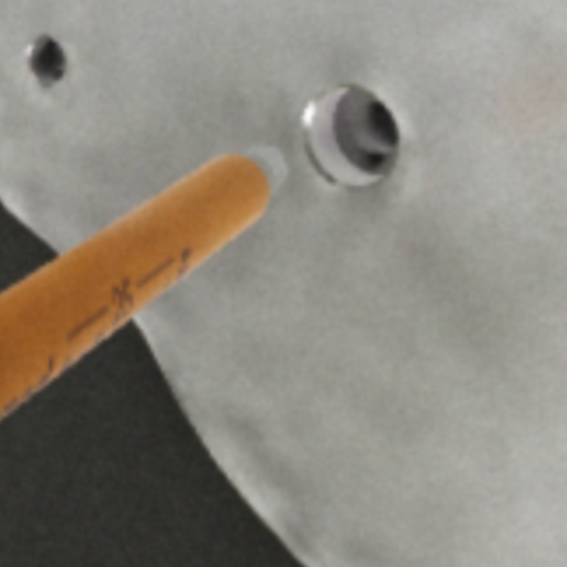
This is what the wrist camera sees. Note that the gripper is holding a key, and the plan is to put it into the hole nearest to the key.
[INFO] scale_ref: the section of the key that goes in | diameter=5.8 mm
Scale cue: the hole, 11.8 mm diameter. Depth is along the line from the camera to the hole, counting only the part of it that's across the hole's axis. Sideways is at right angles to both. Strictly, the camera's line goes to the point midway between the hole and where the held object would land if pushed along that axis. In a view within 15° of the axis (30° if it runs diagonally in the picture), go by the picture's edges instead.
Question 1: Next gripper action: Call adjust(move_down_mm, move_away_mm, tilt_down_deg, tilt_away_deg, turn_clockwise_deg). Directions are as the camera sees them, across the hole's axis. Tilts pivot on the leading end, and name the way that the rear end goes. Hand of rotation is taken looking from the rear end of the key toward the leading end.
adjust(0.2, 0.1, -6, 11, 0)
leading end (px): (269, 165)
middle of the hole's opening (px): (350, 137)
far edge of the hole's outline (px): (310, 151)
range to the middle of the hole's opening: 20.3 cm
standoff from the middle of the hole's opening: 19.1 mm
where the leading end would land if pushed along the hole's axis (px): (350, 135)
